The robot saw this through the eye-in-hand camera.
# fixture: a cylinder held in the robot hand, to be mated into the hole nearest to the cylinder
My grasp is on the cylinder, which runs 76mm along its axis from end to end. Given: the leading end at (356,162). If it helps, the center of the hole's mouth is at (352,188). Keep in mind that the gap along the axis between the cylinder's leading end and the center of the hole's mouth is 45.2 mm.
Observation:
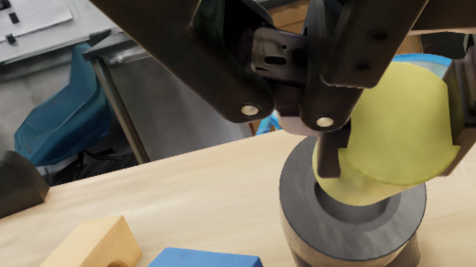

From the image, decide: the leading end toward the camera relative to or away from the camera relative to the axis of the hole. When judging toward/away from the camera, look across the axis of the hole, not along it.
Toward
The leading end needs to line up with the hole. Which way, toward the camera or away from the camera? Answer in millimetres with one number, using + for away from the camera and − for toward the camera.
+7.2
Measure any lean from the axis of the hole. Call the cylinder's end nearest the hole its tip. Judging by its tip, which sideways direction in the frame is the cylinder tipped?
Left
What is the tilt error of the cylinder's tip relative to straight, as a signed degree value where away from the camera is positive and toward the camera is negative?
+14°
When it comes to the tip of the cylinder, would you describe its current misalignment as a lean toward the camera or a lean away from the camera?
Away
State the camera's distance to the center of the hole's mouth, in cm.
26.6 cm
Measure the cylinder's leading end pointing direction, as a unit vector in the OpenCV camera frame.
[-0.03, 0.18, 0.98]
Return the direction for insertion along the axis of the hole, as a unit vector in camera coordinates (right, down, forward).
[-0.01, 0.42, 0.91]
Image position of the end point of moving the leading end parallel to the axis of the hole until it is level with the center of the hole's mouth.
(345,199)
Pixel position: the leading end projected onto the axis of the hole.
(365,150)
